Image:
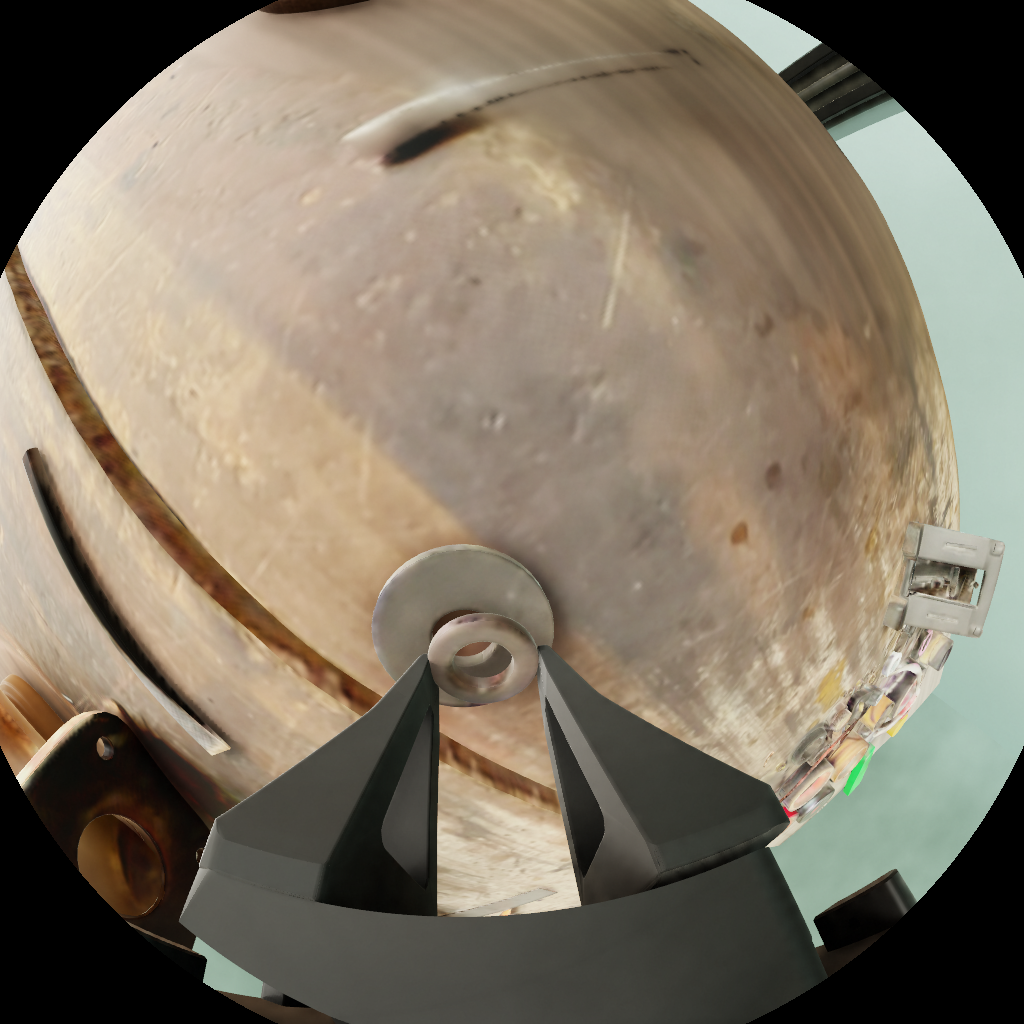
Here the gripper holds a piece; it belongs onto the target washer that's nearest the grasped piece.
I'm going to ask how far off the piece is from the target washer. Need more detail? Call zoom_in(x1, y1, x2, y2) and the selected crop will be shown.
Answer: zoom_in(340, 420, 670, 750)
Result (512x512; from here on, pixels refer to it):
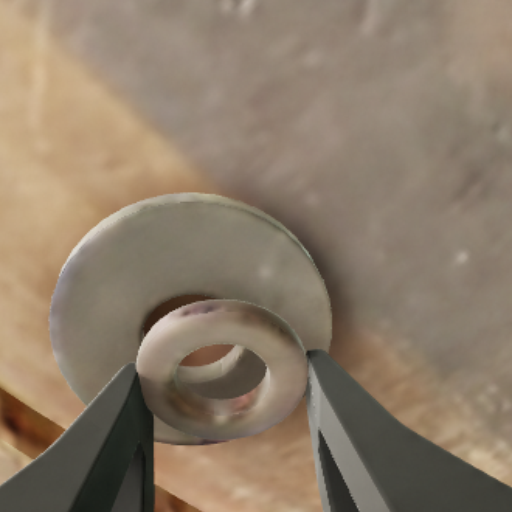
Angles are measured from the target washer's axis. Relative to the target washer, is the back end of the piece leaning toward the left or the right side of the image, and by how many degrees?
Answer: Toward the left side, 3.8 degrees
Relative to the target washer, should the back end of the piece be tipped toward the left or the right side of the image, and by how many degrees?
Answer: Toward the right side, 3.8 degrees
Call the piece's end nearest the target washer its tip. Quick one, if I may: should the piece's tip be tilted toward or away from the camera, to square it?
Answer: Away
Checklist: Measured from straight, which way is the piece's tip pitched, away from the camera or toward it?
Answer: The tip is pitched 6.3° toward the camera.
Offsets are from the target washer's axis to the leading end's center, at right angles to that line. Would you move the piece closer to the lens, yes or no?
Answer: Yes
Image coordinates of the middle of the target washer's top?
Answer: (193, 340)
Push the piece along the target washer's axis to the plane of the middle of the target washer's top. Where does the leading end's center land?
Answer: (218, 343)
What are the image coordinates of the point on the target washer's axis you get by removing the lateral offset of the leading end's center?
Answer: (195, 364)
